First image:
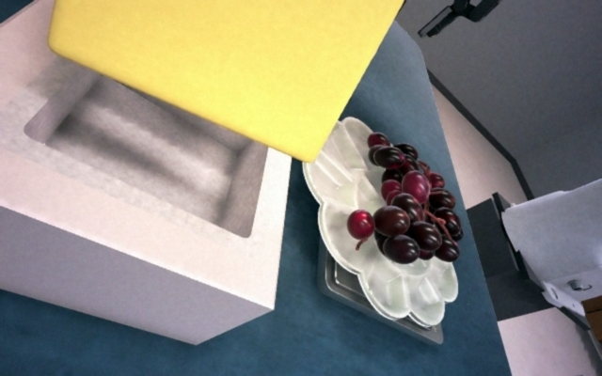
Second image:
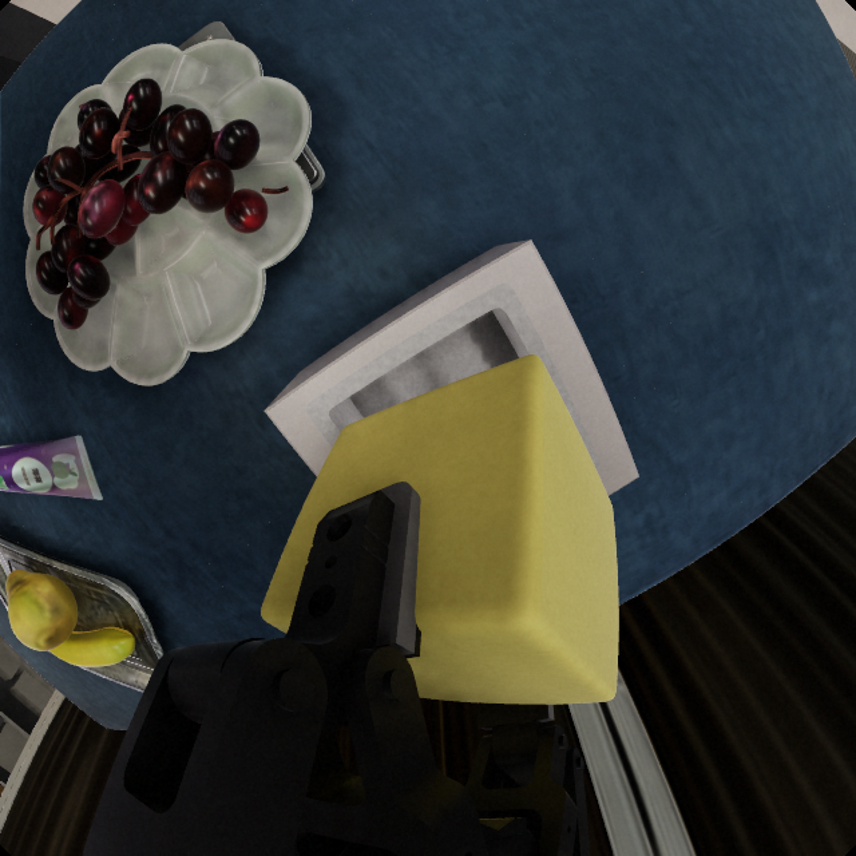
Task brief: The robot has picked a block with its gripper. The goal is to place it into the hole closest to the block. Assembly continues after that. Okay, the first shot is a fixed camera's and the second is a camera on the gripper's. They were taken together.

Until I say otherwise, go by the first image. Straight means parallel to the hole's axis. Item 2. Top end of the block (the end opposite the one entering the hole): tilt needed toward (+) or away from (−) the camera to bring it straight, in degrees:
22.8°
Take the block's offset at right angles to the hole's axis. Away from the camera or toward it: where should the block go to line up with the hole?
Away from it
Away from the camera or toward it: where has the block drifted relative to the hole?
Toward it
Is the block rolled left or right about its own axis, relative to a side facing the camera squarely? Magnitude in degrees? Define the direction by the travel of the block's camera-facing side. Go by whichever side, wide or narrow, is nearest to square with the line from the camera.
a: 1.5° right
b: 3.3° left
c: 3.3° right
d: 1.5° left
a
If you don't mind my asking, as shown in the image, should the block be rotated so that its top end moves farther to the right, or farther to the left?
Its top end should move 12.6° farther to the right.
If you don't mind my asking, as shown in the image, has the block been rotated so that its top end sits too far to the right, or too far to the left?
Its top end sits 12.6° too far to the left.
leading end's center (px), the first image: (205,88)
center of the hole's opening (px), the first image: (185,122)
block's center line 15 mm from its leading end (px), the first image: (222,46)
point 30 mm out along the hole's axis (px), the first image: (224,70)
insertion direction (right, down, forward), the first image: [-0.64, 0.48, 0.60]
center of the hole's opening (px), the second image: (464,440)
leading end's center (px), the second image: (483,466)
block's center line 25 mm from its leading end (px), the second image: (472,529)
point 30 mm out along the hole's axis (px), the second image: (475,479)
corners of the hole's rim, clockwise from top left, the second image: (324,412), (501,302), (584,464), (432,548)
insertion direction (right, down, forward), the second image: [-0.04, -0.38, 0.92]
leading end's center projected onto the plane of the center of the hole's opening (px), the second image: (473,440)
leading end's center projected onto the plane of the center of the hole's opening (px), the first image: (178,125)
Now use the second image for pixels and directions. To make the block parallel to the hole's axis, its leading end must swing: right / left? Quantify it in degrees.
20.7° left
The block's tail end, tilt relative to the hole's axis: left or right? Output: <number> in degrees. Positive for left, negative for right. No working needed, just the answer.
20.7
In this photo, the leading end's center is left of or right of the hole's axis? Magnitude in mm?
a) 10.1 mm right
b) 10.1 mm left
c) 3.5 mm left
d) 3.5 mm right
d
